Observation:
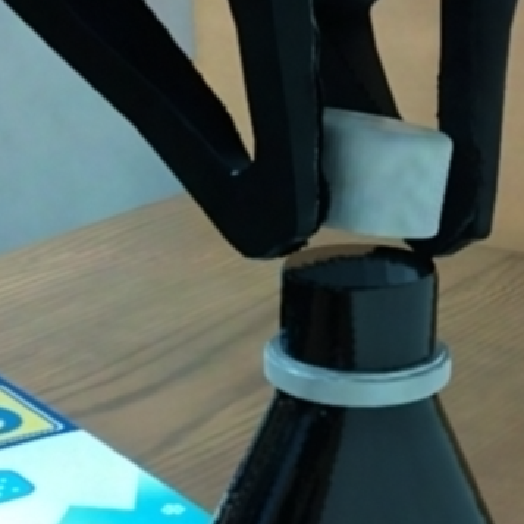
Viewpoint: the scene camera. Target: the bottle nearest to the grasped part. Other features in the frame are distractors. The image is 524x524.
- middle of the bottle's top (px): x=359, y=263
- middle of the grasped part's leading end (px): x=342, y=216
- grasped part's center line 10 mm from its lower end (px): x=353, y=154
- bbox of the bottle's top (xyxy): [280, 242, 439, 286]
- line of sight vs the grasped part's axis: 82°
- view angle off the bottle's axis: 74°
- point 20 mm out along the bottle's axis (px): x=363, y=138
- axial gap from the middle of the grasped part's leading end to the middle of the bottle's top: 6.4 mm
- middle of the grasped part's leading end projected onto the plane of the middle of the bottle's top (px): x=341, y=255

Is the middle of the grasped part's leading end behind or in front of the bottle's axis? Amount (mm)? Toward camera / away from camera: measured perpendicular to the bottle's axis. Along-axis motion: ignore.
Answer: 4.2 mm behind

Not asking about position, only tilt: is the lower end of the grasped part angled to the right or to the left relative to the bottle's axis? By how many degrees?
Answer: 9° left

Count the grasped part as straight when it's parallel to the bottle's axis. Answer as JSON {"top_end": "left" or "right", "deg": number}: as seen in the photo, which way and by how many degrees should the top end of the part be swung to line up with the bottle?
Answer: {"top_end": "left", "deg": 9}

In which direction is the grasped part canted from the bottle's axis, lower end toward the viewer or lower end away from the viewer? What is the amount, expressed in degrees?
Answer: 7° toward

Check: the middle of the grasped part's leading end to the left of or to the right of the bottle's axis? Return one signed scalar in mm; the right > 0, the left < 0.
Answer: -2.9

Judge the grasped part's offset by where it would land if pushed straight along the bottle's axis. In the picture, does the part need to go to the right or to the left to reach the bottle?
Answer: It needs to go to the right.
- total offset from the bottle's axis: 5.1 mm
